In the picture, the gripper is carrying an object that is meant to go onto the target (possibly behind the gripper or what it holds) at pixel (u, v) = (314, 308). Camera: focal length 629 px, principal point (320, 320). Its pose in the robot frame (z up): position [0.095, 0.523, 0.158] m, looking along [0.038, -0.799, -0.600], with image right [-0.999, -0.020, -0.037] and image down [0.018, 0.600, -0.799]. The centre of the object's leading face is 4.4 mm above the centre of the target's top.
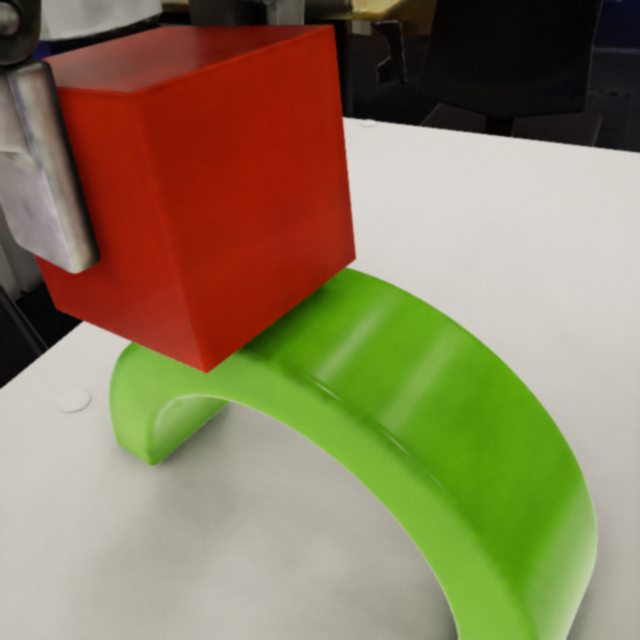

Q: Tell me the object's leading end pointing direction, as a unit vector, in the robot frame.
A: [-0.08, 0.07, -0.99]

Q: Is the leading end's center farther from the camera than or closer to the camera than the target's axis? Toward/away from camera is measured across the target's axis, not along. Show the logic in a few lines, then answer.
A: Leading end at (208, 284), target at (314, 308)
Gap along the axis ≈ 4.4 mm
Pushed straight on, it lands at (211, 299)
Its miss has a component of 20.3 px farther from the camera
Scale that way ≈ 2.44 px/mm
Offset = 20.3 / 2.44 = 8.3 mm
Final answer: Farther

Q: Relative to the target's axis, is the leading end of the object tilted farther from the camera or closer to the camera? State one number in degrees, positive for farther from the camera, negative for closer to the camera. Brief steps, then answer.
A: If it were straight, the object would be seen about 57° from end-on
It's seen about 62° from end-on
Its upper end leans 62 - 57 = 5° farther from the camera, so its leading end points closer to the camera
Final answer: -5

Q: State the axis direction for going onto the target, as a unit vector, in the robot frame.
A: [0.00, 0.00, -1.00]

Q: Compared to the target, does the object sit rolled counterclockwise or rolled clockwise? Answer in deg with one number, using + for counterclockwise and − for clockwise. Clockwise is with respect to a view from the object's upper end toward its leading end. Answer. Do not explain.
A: -1

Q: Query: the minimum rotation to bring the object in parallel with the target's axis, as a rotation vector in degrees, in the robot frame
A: [-4, -4, 0]

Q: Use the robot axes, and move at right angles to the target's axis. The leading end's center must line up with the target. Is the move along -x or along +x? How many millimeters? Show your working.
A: Move right ≈ 23.8 mm, along [-0.99, -0.16, 0.00]
Move farther from the camera ≈ -8.3 mm, along [0.16, -0.99, 0.00]
x: 23.8 × -0.99 + -8.3 × 0.16 = -24.9 mm
Final answer: -x, 24.9 mm
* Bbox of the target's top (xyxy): [216, 255, 404, 377]
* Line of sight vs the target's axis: 54 degrees
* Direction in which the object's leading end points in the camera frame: [0.11, 0.83, 0.54]
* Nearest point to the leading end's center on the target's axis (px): (314, 292)
